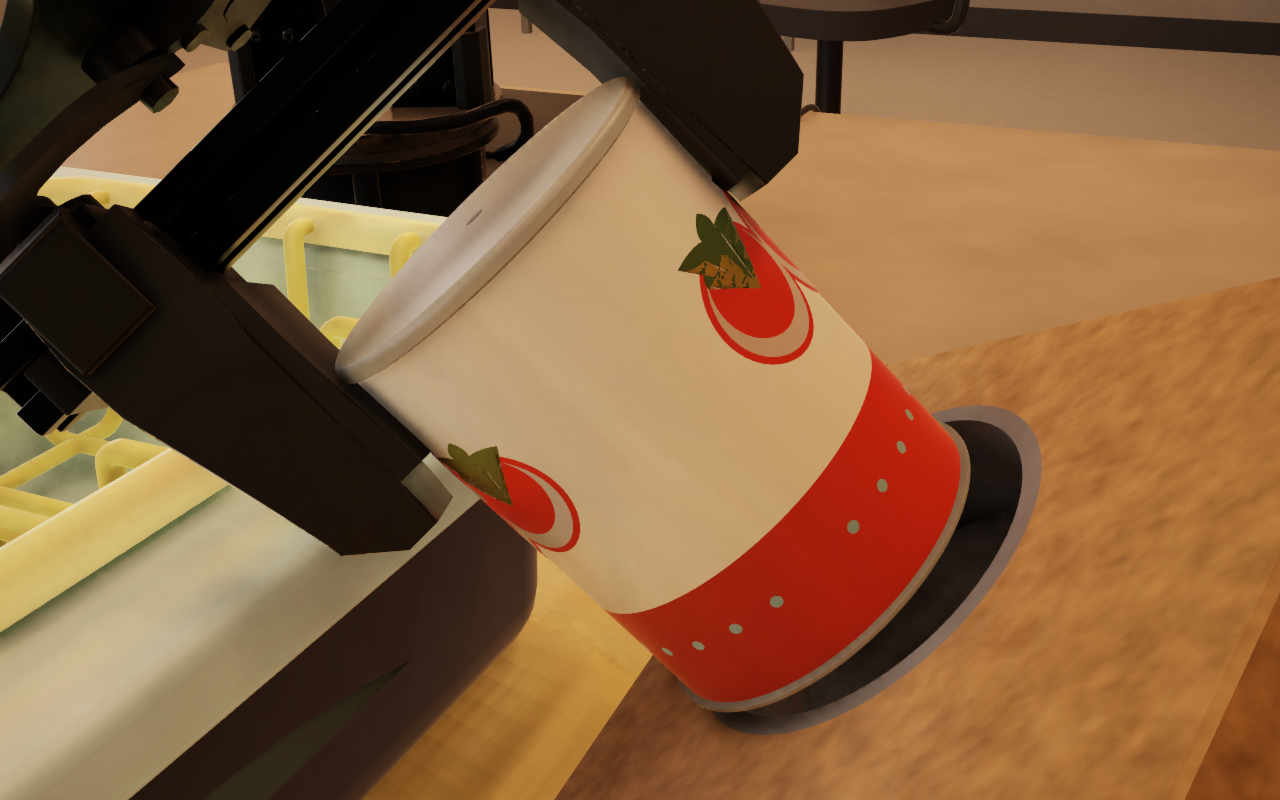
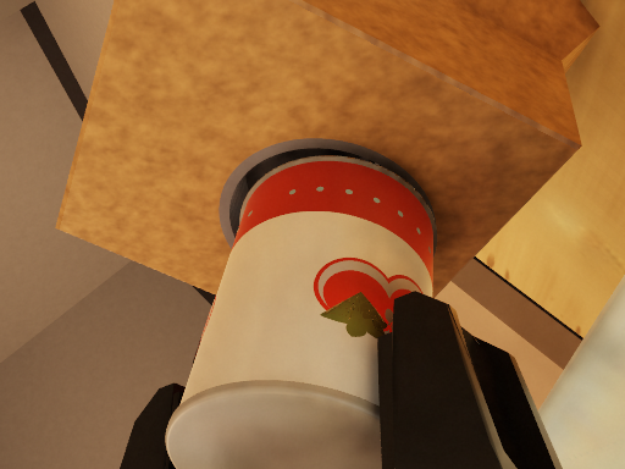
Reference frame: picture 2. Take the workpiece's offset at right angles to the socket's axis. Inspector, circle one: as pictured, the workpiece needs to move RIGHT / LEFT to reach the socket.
Left

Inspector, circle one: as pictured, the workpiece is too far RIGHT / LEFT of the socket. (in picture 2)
Right

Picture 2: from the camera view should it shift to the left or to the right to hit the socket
to the left

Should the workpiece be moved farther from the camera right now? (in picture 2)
Yes

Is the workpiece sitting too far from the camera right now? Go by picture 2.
No
